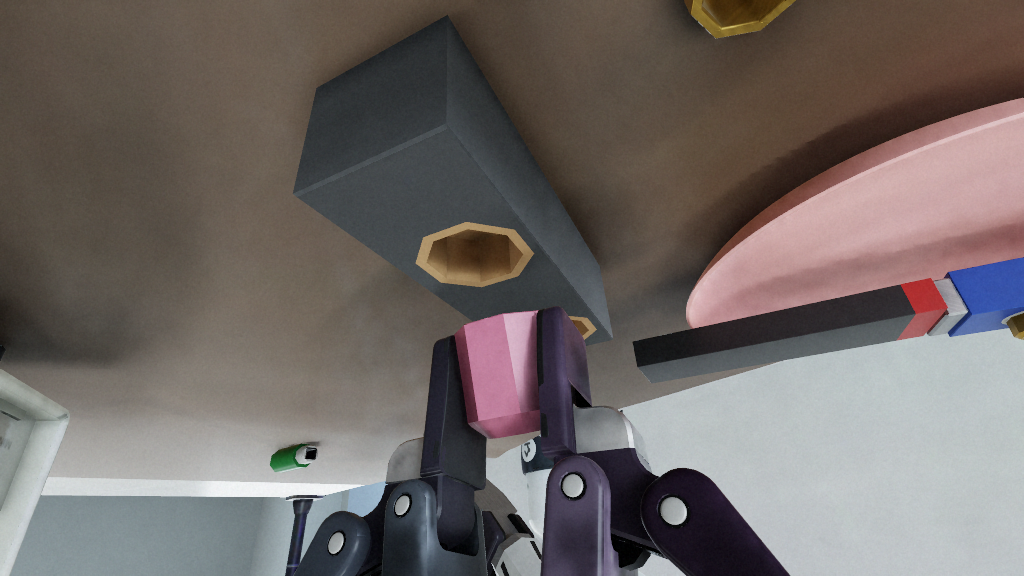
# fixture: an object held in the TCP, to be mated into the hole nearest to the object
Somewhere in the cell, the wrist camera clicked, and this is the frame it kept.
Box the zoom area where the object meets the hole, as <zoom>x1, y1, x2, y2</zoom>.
<zoom>320, 190, 660, 530</zoom>
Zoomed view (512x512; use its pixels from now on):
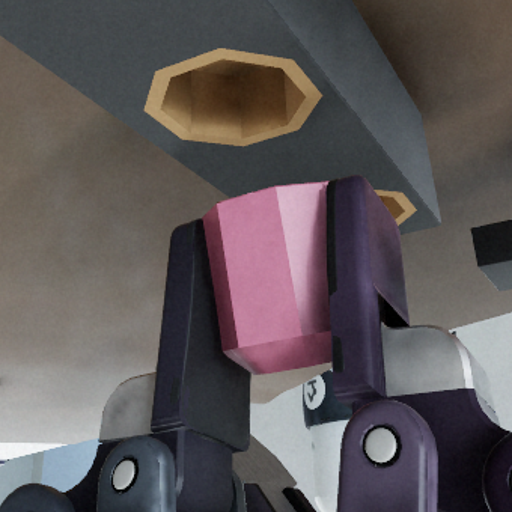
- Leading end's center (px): [279, 203]
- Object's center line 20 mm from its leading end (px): [297, 308]
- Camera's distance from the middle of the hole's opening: 14.7 cm
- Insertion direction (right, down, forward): [-0.06, -0.87, 0.48]
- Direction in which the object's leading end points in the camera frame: [-0.18, -0.95, 0.28]
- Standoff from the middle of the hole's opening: 26.5 mm
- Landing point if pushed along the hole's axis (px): [271, 88]

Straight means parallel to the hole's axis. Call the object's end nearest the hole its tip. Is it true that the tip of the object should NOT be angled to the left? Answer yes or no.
yes

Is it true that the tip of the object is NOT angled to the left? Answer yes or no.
no

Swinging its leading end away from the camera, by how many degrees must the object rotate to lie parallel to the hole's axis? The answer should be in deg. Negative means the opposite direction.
13

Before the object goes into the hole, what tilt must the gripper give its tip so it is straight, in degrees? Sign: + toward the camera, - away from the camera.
-13°

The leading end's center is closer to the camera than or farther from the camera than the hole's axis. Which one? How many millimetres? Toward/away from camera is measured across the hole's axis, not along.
5.1 mm closer
